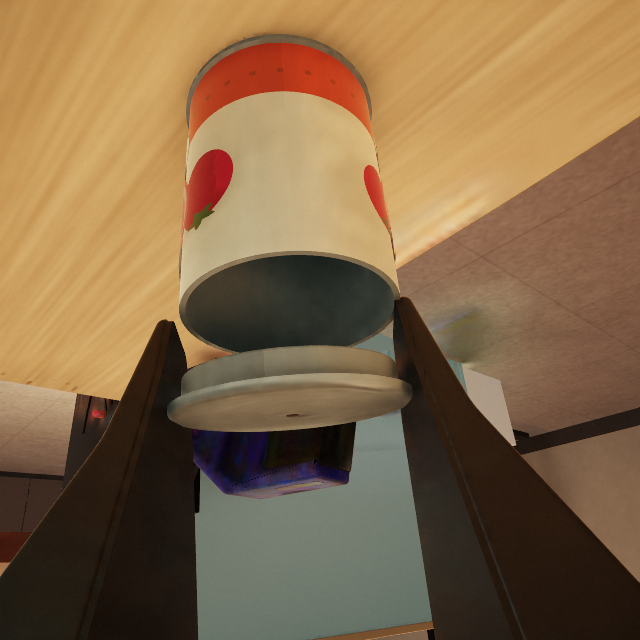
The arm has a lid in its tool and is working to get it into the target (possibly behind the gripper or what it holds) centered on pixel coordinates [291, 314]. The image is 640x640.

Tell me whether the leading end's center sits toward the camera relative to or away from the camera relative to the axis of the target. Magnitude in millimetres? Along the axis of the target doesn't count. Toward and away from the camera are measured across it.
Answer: 2 mm away
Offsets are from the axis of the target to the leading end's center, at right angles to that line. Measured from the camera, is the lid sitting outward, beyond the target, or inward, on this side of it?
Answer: Outward
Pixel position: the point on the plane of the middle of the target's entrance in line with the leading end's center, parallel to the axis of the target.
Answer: (287, 319)
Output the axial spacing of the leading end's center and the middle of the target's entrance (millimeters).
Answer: 13
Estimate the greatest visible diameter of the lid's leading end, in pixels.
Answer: 215
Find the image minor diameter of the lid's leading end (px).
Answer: 52
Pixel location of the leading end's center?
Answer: (290, 376)
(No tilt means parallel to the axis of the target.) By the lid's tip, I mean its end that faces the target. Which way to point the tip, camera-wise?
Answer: Away from the camera.
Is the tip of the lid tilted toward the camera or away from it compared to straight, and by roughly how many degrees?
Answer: Toward the camera, 8.2°
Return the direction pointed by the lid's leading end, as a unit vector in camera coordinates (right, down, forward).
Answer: [-0.09, -0.94, 0.33]
